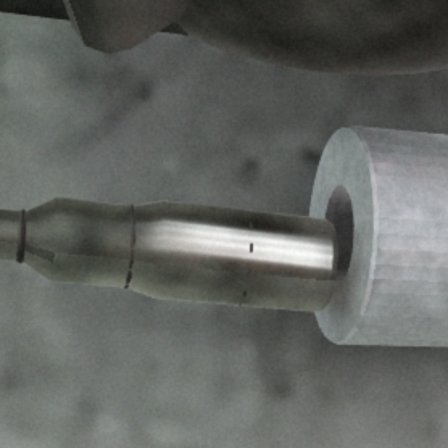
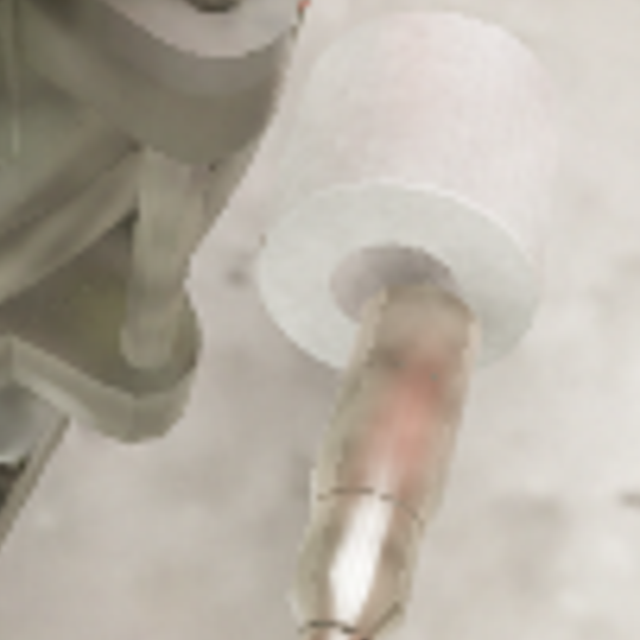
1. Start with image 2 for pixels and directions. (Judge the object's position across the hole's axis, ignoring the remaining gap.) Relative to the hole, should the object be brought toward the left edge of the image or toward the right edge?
It should be brought toward the left edge.

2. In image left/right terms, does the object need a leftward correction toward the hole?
Yes

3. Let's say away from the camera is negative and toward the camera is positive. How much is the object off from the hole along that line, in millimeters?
-2.8 mm

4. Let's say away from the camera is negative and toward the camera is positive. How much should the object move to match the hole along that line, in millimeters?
+2.8 mm

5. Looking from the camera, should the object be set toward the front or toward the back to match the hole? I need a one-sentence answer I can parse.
It should be set toward the front.

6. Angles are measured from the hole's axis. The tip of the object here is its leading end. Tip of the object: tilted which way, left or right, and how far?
3.7° to the right

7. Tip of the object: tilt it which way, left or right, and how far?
3.7° to the left
